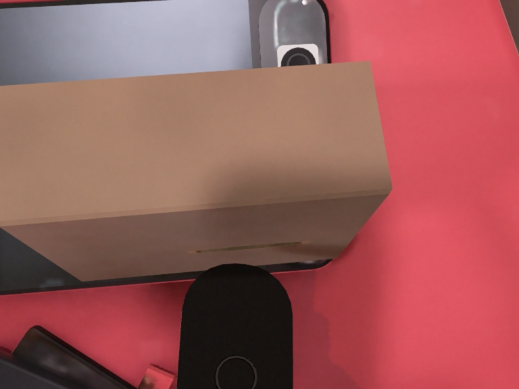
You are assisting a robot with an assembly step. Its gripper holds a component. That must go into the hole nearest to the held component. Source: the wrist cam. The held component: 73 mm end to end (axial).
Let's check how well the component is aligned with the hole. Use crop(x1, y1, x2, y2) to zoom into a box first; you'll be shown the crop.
crop(150, 129, 410, 389)
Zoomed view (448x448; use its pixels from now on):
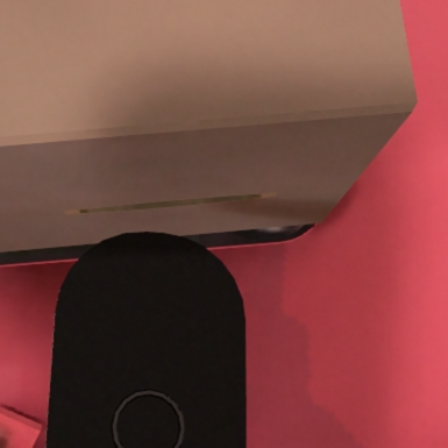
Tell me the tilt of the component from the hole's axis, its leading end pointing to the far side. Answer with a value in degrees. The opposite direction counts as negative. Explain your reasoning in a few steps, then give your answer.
If it were straight, the component would be seen about 79° from end-on
It's seen about 73° from end-on
Its rear end leans 79 - 73 = 6° to the near side, so its leading end points to the far side
Final answer: 6
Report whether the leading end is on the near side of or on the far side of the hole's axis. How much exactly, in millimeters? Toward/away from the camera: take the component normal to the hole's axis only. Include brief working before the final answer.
Leading end at (153, 233), hole at (171, 203)
Gap along the axis ≈ 4.4 mm
Pushed straight in, it lands at (149, 188)
Its miss has a component of 17.7 px to the near side
Scale that way ≈ 2.25 px/mm
Offset = 17.7 / 2.25 = 7.9 mm
Final answer: near side, 7.9 mm
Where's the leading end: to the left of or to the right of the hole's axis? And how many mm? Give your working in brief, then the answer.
Leading end at (153, 233), hole at (171, 203)
Gap along the axis ≈ 4.4 mm
Pushed straight in, it lands at (149, 188)
Its miss has a component of 20.1 px left
Scale that way ≈ 10.04 px/mm
Offset = 20.1 / 10.04 = 2.0 mm
Final answer: left, 2.0 mm
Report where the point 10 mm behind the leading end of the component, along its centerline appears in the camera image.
(150, 339)
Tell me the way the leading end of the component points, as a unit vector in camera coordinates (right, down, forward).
[0.02, -0.92, 0.40]
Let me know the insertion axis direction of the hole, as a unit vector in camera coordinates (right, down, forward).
[-0.10, -0.95, 0.30]
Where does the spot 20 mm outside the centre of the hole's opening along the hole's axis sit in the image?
(190, 404)
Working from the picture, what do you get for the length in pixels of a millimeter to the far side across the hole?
2.1
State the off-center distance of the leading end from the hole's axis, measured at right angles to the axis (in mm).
8.1 mm
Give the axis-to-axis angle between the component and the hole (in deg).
9°
